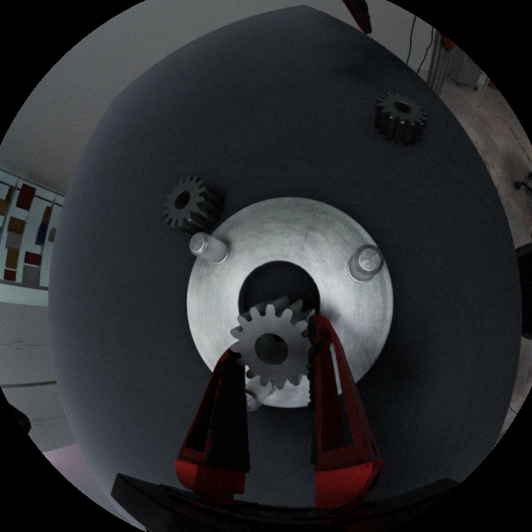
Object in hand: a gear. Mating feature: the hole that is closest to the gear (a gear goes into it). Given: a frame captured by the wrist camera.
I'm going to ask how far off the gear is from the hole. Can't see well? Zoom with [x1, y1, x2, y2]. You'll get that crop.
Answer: [160, 250, 370, 460]
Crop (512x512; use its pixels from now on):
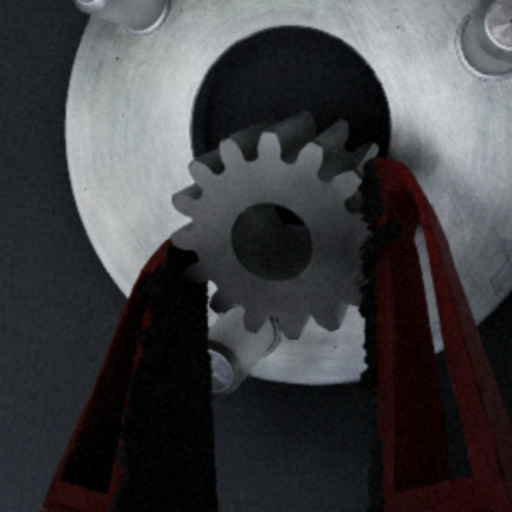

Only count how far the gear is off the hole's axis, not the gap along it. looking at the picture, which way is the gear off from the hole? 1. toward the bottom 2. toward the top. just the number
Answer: 1

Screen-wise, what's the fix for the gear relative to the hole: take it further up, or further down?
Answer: Take it further up on the screen.

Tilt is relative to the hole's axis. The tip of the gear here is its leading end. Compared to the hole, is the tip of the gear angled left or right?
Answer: Right.

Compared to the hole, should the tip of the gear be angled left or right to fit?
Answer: Left.

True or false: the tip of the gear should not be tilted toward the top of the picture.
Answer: True

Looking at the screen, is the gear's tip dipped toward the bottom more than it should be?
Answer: No

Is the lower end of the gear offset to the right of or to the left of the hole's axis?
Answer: Right

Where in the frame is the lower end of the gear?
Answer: (306, 202)

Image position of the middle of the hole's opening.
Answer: (285, 129)

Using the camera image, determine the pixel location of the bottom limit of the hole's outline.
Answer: (284, 232)

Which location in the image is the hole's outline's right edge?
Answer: (390, 128)

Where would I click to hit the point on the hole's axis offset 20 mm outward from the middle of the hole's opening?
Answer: (258, 131)

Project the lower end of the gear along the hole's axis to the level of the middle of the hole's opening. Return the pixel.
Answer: (312, 198)

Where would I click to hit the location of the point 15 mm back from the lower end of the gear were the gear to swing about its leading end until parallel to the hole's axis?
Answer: (289, 214)
